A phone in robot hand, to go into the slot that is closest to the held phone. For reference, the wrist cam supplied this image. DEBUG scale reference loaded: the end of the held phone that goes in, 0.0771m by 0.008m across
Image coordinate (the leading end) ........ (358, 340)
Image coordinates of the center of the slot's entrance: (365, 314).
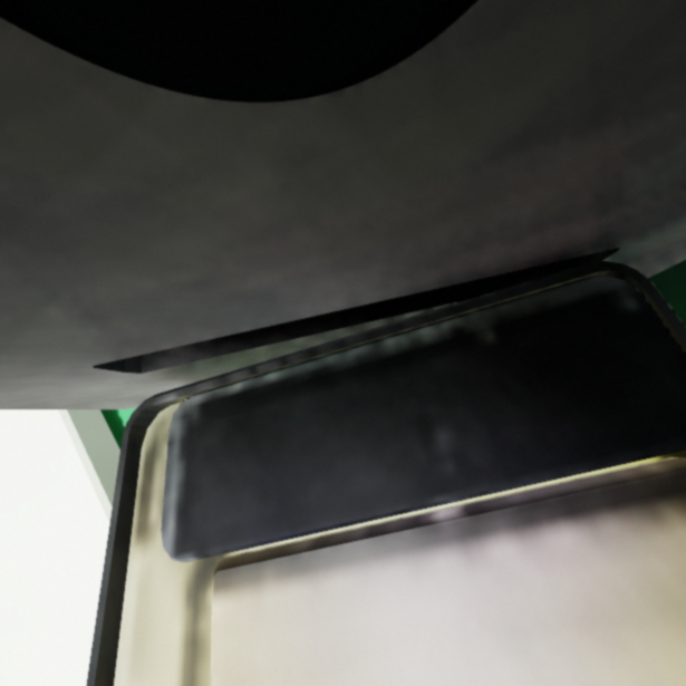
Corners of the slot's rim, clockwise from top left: (87, 367), (623, 246), (584, 273), (137, 374)
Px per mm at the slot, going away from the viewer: 1.7
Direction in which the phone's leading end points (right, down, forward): [-0.21, -0.84, 0.50]
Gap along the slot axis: 3.8 mm
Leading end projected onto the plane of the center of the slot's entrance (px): (353, 317)
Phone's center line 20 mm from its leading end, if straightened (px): (390, 489)
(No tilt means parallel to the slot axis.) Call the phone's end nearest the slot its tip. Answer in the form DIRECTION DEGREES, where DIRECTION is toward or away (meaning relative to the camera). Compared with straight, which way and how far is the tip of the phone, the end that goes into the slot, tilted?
away 7
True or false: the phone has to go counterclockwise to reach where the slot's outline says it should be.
False.
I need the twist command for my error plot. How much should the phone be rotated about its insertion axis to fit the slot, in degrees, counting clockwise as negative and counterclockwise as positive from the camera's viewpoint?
-11°
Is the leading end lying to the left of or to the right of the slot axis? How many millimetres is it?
1.8 mm left
